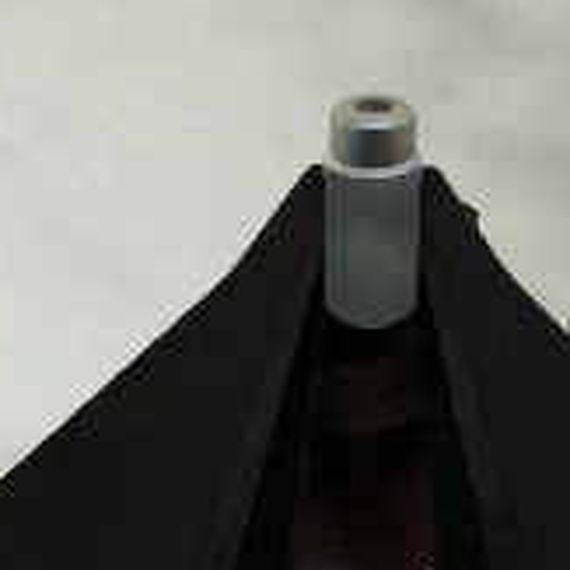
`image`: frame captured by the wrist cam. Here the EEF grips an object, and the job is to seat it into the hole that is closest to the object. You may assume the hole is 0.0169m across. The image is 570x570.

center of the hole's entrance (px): [360, 314]
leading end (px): [371, 305]
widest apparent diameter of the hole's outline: 104 px
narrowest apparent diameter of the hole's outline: 87 px
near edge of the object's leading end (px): [371, 336]
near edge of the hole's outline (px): [359, 361]
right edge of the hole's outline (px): [412, 313]
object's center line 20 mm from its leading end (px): [372, 192]
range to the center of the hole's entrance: 11.9 cm
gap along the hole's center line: 2.4 mm
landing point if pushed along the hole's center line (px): [370, 316]

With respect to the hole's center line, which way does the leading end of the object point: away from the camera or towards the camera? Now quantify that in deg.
13° towards

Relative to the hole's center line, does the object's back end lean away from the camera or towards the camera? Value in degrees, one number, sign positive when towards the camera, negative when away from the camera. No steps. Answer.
-13
